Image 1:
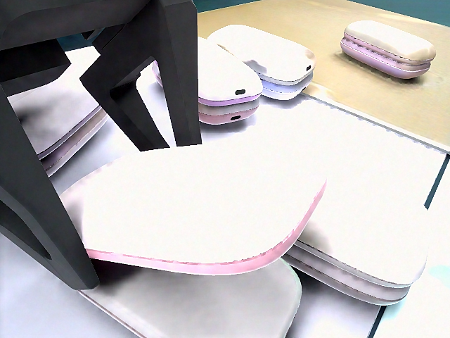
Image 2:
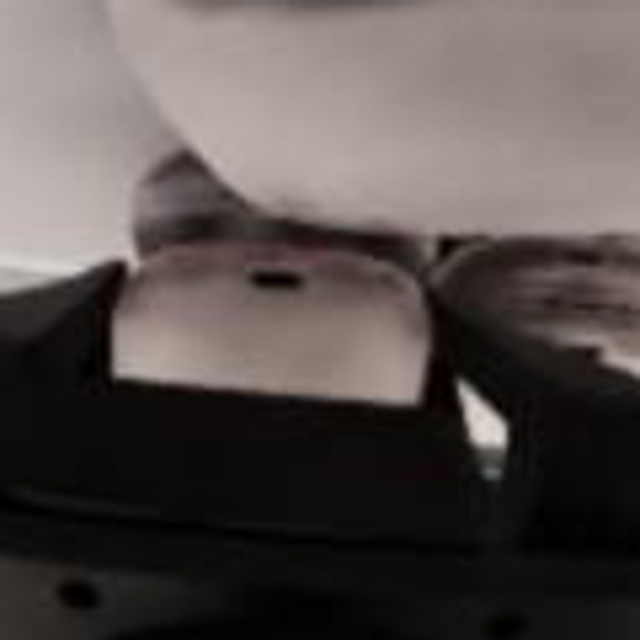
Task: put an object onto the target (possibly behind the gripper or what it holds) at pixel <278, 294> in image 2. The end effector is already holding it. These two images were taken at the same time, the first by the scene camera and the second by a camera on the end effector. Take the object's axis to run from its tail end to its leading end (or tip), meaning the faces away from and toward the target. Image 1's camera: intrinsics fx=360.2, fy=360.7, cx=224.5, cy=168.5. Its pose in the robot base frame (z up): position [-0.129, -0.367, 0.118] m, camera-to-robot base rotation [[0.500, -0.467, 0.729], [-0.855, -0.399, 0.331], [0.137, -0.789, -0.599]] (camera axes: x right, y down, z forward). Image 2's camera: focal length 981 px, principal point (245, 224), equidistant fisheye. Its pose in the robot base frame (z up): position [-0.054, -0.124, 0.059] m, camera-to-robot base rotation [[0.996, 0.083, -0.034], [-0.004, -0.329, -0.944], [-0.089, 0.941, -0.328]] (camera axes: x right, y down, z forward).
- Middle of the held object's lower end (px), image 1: (182, 213)
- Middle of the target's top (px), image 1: (177, 258)
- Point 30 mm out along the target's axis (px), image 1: (182, 200)
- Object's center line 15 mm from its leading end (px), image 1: (166, 174)
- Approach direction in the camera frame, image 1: [-0.14, 0.79, 0.60]
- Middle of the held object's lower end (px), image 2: (265, 413)
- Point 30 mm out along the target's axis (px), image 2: (266, 439)
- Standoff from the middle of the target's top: 25 mm
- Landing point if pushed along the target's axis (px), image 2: (275, 295)
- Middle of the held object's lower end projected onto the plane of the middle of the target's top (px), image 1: (177, 260)
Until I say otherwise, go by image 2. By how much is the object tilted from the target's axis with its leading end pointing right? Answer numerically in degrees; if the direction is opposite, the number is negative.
-1
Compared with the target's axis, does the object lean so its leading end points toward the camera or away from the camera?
Away
